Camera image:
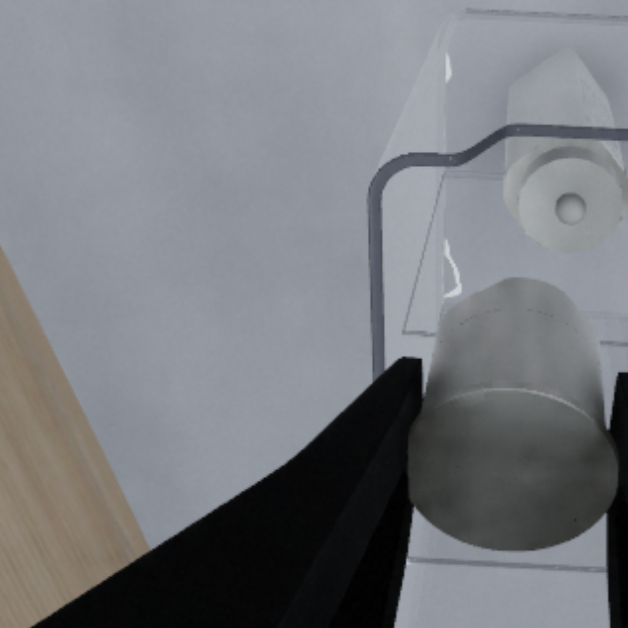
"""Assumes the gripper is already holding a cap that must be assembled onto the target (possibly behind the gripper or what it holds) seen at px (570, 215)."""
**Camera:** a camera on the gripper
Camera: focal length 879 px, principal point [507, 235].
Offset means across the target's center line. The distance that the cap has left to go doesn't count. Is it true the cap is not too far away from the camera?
No

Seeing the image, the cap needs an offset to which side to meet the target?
The right

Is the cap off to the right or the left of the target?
It's off to the left.

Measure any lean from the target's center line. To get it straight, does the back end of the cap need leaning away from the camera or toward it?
Toward the camera
